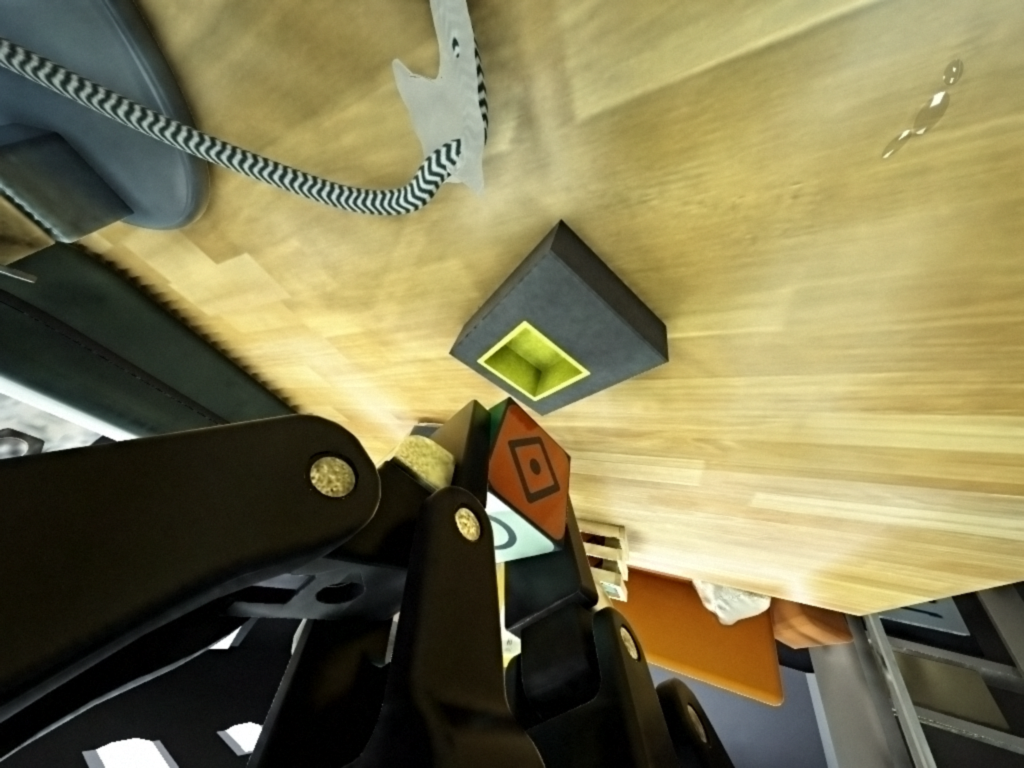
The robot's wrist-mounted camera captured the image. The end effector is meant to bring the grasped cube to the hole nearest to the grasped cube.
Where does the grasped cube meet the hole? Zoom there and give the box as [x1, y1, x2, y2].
[310, 250, 650, 590]
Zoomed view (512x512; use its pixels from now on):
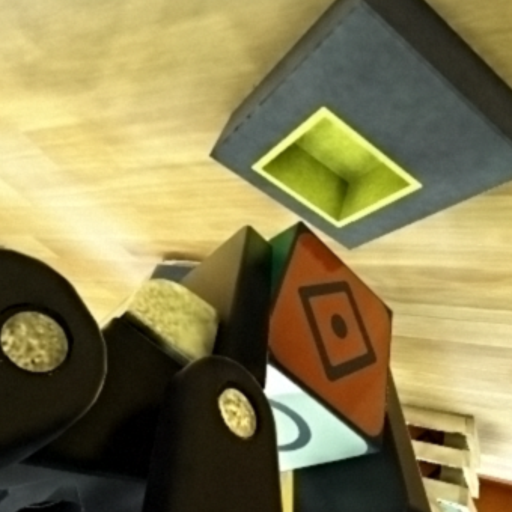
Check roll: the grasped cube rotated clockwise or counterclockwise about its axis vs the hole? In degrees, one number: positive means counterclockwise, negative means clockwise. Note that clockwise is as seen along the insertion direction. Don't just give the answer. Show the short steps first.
Across its leading end, its midline runs from (250, 250) to (340, 332)
Matched to the hole, that would run from (245, 253) to (346, 329)
So it's rolled about 6° clockwise
=> -6
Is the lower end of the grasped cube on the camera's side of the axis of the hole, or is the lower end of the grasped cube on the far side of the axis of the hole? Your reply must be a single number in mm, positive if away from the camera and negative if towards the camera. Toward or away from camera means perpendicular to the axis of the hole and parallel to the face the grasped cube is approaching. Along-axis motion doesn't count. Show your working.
Leading end at (297, 293), hole at (332, 176)
Gap along the axis ≈ 43.2 mm
Pushed straight in, it lands at (340, 153)
Its miss has a component of 24.5 px towards the camera
Scale that way ≈ 2.36 px/mm
Offset = 24.5 / 2.36 = 10.4 mm
=> -10.4
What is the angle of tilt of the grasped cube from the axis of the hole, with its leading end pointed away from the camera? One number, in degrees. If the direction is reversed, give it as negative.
16
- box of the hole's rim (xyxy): [260, 116, 411, 222]
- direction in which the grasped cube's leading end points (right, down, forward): [0.21, -0.58, 0.79]
